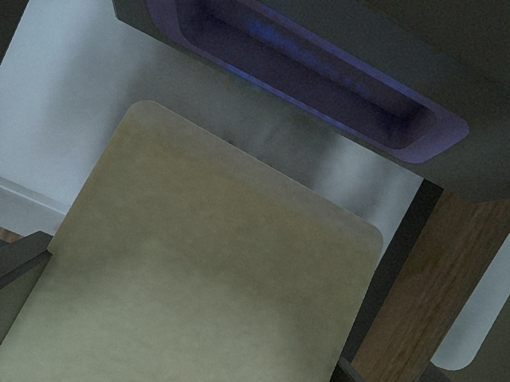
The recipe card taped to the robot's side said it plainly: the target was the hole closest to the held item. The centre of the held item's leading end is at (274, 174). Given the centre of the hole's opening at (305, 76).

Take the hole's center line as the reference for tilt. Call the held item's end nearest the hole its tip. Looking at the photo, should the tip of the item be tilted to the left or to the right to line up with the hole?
To the left.
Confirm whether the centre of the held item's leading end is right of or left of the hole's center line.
right
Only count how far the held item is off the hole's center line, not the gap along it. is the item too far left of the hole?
no
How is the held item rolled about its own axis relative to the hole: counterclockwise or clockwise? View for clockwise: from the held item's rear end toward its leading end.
clockwise
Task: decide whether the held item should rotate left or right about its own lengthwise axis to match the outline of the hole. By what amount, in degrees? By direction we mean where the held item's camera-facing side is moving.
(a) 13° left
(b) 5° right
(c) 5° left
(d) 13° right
c
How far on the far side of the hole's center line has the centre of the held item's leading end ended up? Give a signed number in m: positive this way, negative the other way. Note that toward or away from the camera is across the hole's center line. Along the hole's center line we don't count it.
0.0059
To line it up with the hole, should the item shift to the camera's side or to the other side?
the camera's side
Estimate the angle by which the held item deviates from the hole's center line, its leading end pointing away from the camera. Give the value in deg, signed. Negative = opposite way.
-7
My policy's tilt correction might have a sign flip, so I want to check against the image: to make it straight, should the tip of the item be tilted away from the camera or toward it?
The tip should be tilted away from the camera.
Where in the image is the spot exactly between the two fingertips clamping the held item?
(191, 332)
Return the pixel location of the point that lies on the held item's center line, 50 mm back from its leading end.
(186, 357)
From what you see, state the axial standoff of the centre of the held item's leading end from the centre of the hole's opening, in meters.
0.0278 m
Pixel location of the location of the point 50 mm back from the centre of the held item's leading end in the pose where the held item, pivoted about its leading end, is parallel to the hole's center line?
(196, 371)
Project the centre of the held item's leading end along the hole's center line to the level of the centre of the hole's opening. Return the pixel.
(307, 91)
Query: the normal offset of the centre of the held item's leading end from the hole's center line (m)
0.0062 m
